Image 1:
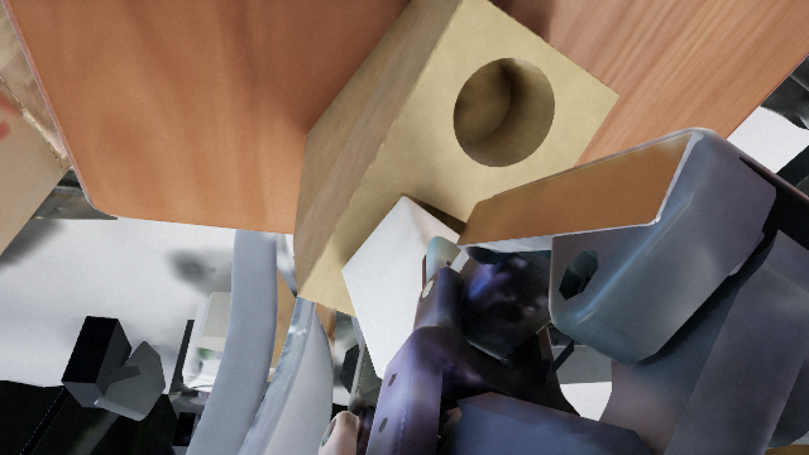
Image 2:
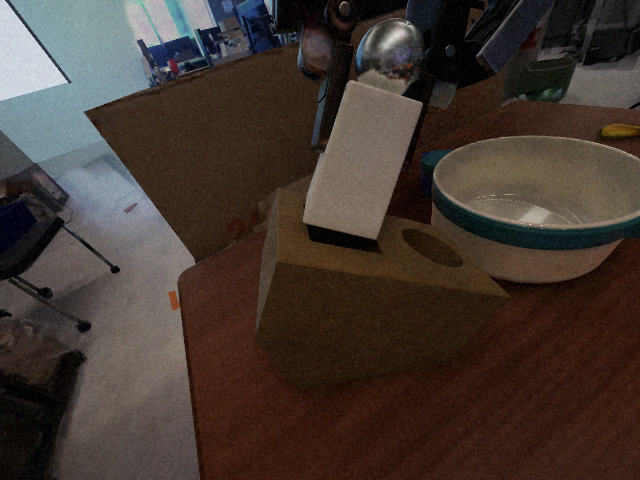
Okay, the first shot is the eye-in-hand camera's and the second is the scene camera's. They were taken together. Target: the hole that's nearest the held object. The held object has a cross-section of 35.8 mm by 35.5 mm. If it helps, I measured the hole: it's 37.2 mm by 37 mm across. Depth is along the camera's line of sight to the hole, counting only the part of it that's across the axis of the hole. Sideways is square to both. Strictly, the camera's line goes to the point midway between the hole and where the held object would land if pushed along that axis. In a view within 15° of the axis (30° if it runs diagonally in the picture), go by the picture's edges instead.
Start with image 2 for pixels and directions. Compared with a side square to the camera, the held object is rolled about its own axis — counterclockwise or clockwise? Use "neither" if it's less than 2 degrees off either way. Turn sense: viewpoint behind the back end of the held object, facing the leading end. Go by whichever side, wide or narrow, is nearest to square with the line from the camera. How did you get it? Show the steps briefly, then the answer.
Across its leading end, its midline runs from (304, 208) to (370, 224)
Square to the camera, that would run from (305, 206) to (370, 227)
So it's rolled about 11° counterclockwise
Final answer: counterclockwise
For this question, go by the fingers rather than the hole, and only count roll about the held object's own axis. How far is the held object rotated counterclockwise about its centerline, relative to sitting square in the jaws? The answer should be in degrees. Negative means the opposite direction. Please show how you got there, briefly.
Across its leading end, its midline runs from (304, 208) to (370, 224)
Square in the fingers, that would run from (304, 210) to (369, 222)
So it's rolled about 8° clockwise
Final answer: -8
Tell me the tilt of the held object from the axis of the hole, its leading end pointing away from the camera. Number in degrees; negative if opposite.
-1
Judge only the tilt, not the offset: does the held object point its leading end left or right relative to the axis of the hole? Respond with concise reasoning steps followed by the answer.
Leading end at (337, 216)
50 mm back along its center line: (372, 111)
If it were straight, that would be at (379, 113)
The difference has a component of 7.1 px left
At about 2.4 px/mm, that's 7.1 / 2.4 = 3.0 mm
Its back end leans asin(3.0 / 50) = 3° that way, so its leading end points right
Final answer: right
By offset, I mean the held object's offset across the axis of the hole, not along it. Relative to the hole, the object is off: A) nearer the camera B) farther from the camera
B
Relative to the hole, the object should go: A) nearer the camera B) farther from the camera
A
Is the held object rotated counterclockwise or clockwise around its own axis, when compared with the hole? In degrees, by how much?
clockwise, 9 degrees
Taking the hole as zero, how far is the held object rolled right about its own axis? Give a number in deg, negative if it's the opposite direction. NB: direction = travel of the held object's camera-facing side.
-9
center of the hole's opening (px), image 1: (419, 255)
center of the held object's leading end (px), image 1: (409, 258)
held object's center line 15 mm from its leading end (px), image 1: (417, 280)
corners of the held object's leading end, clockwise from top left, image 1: (403, 193), (477, 247), (415, 316), (339, 270)
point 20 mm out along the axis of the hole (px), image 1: (434, 281)
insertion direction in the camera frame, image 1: [-0.23, -0.39, 0.89]
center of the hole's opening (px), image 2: (340, 226)
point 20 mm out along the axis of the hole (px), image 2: (355, 191)
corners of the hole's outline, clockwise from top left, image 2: (302, 203), (362, 217), (384, 254), (309, 240)
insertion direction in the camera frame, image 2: [-0.31, 0.81, 0.50]
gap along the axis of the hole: 3.3 mm
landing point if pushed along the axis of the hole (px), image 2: (335, 222)
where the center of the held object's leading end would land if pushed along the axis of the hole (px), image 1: (407, 254)
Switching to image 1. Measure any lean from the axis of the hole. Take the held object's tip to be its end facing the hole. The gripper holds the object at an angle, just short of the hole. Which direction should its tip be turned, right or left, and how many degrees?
Left, 3 degrees
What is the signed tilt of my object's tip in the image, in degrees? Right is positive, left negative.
3°
